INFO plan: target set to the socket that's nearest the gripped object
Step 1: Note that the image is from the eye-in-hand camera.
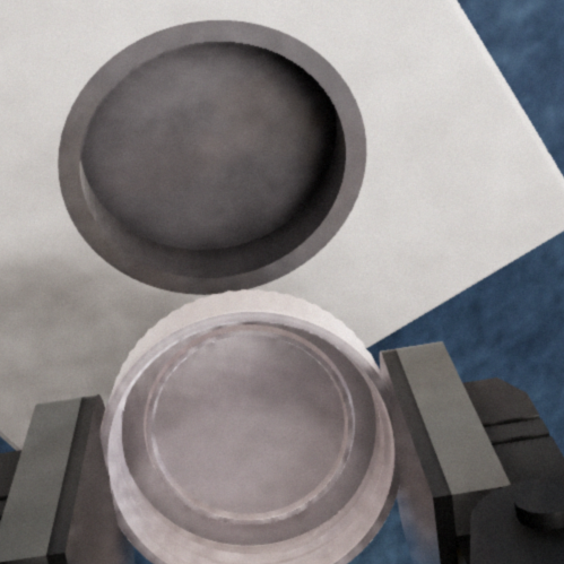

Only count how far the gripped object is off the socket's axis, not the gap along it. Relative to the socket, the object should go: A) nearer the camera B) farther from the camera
A

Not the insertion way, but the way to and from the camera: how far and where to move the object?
16.1 mm closer to the camera

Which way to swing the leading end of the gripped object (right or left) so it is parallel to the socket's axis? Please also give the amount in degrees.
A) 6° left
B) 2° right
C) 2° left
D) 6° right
C

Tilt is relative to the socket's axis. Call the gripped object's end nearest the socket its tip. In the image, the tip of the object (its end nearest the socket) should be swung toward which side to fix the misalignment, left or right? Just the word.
left

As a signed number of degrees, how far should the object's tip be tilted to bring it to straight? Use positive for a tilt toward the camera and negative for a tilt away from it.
+21°

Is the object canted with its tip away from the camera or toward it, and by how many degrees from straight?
Tip away from the camera, 21°

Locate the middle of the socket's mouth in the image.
(214, 166)

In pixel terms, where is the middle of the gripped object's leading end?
(249, 422)

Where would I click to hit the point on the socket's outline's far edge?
(235, 275)

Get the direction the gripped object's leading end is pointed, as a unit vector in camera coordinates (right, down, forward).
[-0.03, -0.31, 0.95]

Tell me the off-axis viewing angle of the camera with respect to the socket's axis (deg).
30

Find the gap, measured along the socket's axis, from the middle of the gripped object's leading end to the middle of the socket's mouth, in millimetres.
30.2

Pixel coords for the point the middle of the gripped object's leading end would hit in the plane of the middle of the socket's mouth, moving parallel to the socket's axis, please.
(221, 275)

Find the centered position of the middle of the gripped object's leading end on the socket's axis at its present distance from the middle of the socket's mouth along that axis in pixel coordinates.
(242, 306)

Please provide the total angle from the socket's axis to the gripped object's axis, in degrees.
21
